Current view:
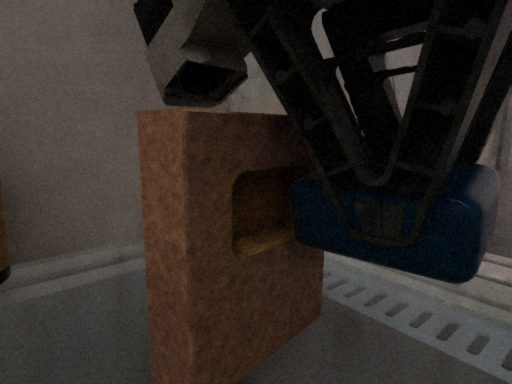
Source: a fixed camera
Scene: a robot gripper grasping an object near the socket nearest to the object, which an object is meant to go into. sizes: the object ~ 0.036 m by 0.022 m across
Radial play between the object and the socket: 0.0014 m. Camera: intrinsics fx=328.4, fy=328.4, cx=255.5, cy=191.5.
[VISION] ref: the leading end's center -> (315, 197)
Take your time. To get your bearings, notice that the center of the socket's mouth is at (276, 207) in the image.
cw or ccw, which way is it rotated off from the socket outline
ccw
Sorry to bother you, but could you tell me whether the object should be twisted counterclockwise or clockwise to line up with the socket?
Clockwise
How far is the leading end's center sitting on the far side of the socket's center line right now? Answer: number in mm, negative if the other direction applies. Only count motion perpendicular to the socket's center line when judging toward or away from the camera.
17.3
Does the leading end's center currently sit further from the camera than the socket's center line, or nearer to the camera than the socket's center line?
Further
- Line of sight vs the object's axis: 59 degrees
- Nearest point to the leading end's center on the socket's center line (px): (283, 208)
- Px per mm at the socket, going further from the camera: 1.9
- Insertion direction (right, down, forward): [-0.75, -0.13, 0.65]
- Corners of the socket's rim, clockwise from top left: (231, 173), (312, 162), (309, 231), (231, 263)
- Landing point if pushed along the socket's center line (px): (308, 196)
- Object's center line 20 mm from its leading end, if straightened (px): (371, 207)
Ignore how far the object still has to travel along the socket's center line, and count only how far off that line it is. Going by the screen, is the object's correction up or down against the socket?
The correction is down on the screen.
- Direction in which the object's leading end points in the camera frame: [-0.75, -0.11, 0.66]
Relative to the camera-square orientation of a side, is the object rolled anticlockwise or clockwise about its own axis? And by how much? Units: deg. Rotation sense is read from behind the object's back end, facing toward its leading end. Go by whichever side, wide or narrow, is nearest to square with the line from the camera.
22 degrees anticlockwise
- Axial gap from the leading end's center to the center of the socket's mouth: 2.7 mm
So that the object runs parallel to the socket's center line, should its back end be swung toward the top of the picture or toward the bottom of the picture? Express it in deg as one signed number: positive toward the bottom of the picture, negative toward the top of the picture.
1
